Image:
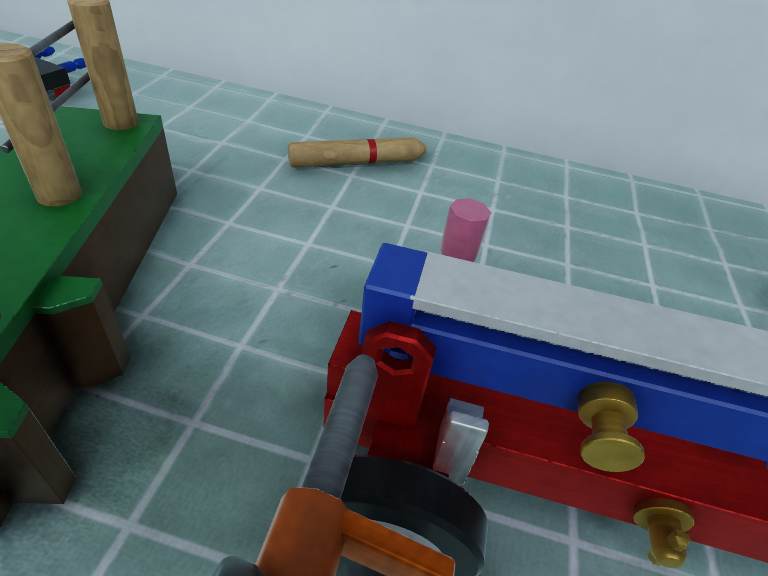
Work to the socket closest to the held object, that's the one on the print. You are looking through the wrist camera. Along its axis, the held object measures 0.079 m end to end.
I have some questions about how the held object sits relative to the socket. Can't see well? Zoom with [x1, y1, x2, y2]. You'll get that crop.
[250, 280, 440, 470]
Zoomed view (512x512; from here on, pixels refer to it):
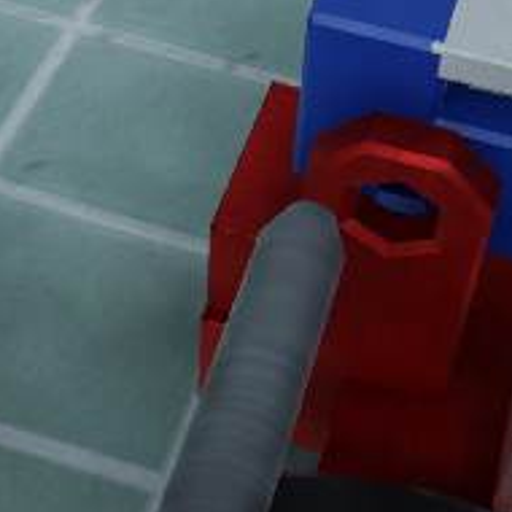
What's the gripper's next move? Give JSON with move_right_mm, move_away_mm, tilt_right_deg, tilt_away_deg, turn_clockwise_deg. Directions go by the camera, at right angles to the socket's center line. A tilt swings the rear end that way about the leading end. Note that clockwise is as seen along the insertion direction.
{"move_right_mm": 7.4, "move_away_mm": 6.0, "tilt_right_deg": -1, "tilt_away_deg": 1, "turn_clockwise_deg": 0}
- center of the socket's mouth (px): (393, 220)
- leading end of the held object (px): (312, 215)
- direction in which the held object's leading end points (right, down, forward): [0.23, -0.64, 0.74]
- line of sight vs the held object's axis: 51°
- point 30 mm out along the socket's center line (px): (311, 493)
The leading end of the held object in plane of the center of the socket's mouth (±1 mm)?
no
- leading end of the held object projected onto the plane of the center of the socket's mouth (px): (333, 158)
